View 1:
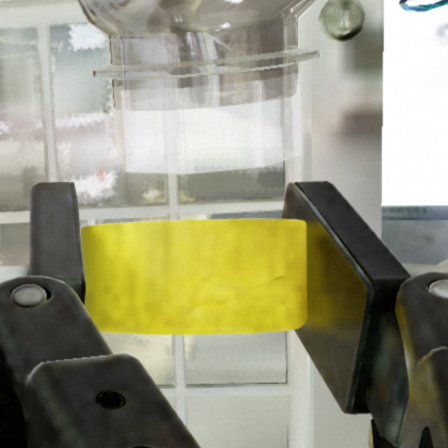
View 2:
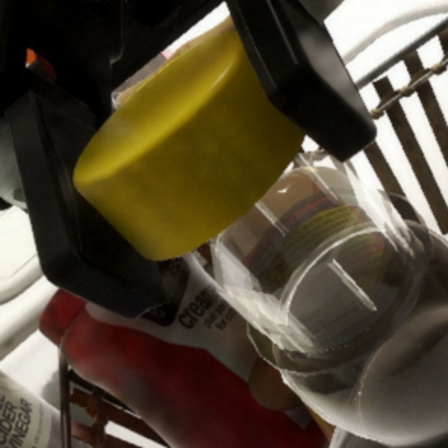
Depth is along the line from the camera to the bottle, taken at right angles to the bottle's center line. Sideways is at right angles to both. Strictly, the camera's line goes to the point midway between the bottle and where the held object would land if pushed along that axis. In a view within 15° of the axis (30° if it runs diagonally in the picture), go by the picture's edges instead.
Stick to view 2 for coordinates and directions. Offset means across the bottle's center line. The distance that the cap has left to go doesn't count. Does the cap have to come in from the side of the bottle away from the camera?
Yes
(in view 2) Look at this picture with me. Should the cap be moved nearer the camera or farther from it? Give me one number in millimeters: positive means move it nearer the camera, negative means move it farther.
+7.1 mm
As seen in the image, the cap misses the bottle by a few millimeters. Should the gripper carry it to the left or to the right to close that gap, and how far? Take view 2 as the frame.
To the right, 1.8 mm
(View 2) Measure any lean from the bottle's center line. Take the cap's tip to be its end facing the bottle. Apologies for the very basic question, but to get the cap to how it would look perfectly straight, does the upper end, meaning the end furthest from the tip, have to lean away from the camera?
No
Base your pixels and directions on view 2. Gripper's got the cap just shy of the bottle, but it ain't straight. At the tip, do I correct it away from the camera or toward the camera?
Away
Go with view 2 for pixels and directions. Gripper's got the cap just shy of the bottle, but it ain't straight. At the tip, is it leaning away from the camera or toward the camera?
Toward
